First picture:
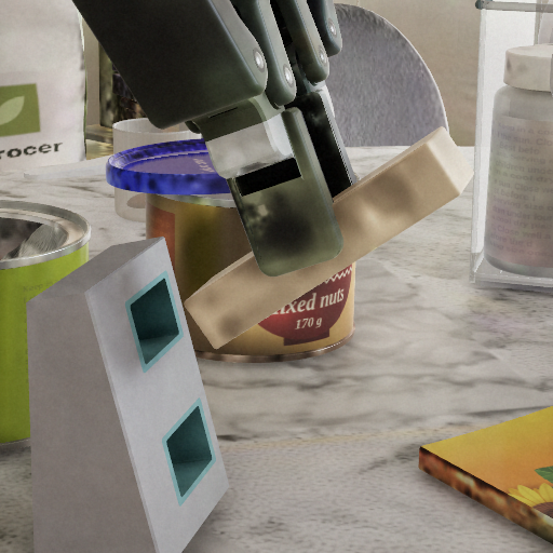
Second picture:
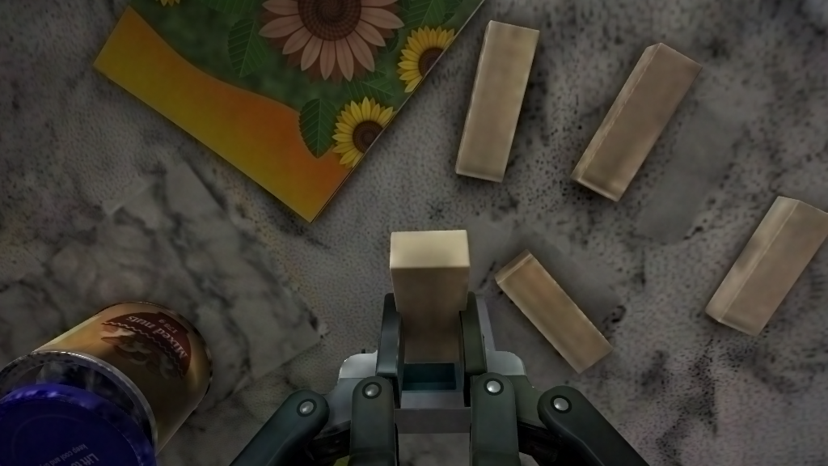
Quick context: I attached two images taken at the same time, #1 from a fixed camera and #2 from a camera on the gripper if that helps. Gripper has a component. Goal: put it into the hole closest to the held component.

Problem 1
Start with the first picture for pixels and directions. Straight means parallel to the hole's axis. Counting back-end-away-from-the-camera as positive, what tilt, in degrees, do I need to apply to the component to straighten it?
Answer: 5 degrees
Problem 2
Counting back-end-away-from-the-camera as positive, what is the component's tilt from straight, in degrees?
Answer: -5 degrees
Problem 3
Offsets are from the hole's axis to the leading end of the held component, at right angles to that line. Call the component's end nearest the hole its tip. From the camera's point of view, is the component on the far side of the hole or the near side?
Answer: The near side
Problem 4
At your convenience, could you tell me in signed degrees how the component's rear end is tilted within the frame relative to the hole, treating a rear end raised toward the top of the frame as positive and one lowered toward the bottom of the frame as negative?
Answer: +21°
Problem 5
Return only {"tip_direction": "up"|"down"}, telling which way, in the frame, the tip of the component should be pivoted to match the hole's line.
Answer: {"tip_direction": "up"}
